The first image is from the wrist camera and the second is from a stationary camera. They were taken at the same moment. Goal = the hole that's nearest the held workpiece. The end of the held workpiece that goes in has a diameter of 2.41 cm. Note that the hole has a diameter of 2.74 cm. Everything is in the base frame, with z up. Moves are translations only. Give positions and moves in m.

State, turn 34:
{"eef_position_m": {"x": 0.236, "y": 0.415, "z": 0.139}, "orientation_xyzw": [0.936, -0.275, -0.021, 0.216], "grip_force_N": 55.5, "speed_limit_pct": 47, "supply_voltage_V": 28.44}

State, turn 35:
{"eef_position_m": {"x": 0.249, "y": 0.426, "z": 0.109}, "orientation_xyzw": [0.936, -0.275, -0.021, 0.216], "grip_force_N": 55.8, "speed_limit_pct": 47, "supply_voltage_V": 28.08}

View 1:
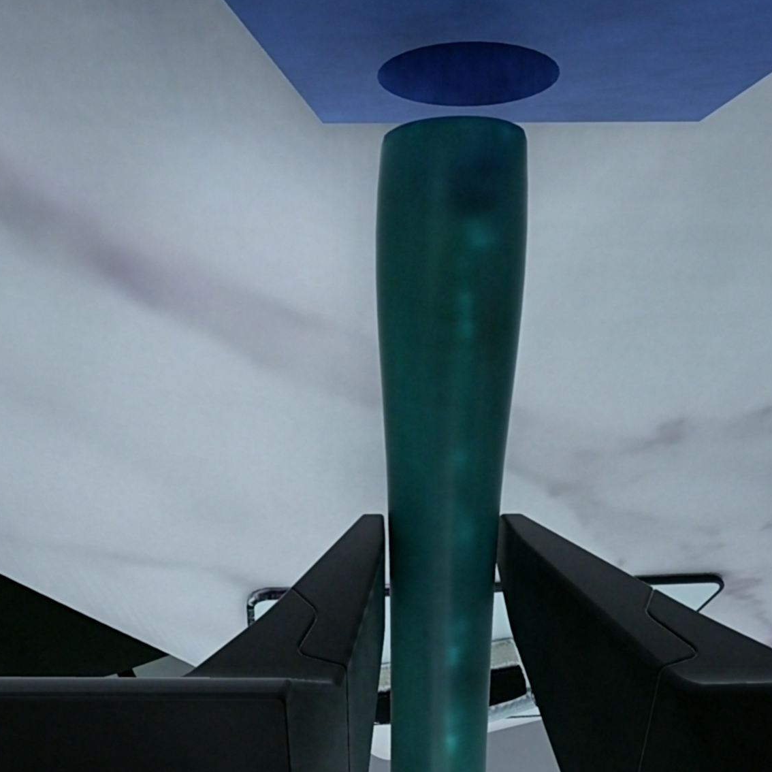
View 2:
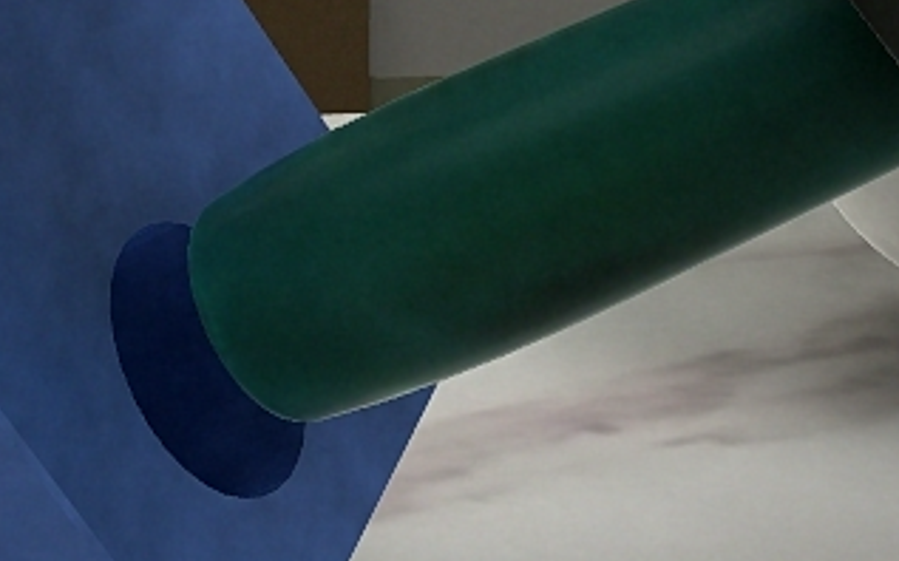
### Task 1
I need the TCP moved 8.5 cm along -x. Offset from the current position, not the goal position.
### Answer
{"x": -0.085, "y": 0.000, "z": 0.000}
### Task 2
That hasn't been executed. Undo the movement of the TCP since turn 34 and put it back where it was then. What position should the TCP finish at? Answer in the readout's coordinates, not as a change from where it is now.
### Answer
{"x": 0.236, "y": 0.415, "z": 0.139}
